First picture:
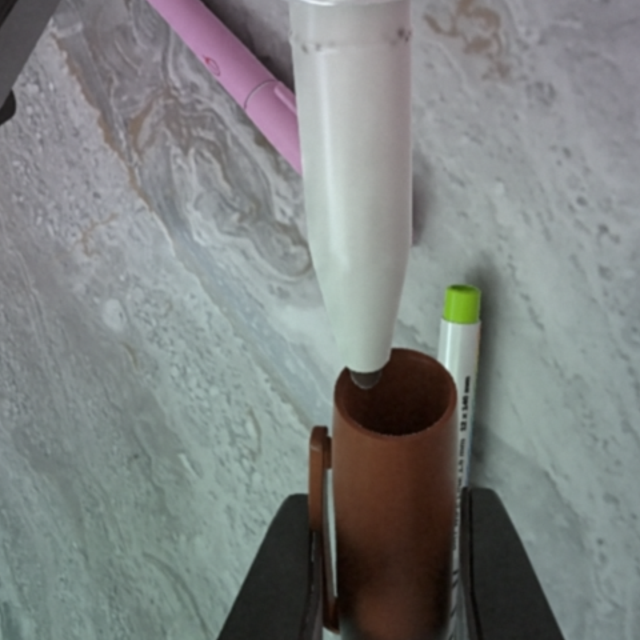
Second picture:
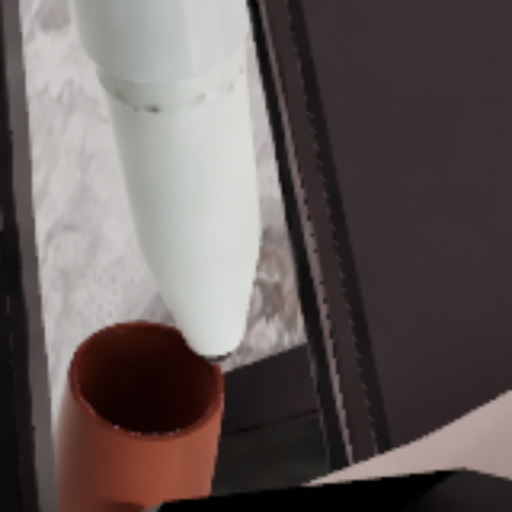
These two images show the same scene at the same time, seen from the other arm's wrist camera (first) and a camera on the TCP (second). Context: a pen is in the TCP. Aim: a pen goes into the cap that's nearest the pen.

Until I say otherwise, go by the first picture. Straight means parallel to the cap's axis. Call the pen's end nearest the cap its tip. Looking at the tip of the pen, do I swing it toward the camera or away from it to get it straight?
Away

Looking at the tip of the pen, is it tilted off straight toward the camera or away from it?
Toward

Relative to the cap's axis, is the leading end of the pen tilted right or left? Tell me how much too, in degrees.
Right, 2°

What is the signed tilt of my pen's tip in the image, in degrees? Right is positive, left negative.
2°

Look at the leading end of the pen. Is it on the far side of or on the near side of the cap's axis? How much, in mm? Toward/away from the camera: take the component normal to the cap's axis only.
Near side, 3.9 mm
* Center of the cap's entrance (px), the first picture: (395, 391)
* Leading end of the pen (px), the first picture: (366, 386)
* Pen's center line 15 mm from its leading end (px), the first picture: (358, 213)
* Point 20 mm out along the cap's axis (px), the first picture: (396, 205)
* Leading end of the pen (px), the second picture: (218, 357)
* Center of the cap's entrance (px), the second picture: (146, 379)
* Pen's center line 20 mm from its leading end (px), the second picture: (186, 157)
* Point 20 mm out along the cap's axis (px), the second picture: (185, 172)
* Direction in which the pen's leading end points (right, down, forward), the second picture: [0.09, 0.63, 0.77]
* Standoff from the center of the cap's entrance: 4.9 mm
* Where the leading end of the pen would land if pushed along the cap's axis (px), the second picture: (208, 404)
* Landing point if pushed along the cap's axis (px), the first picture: (367, 427)
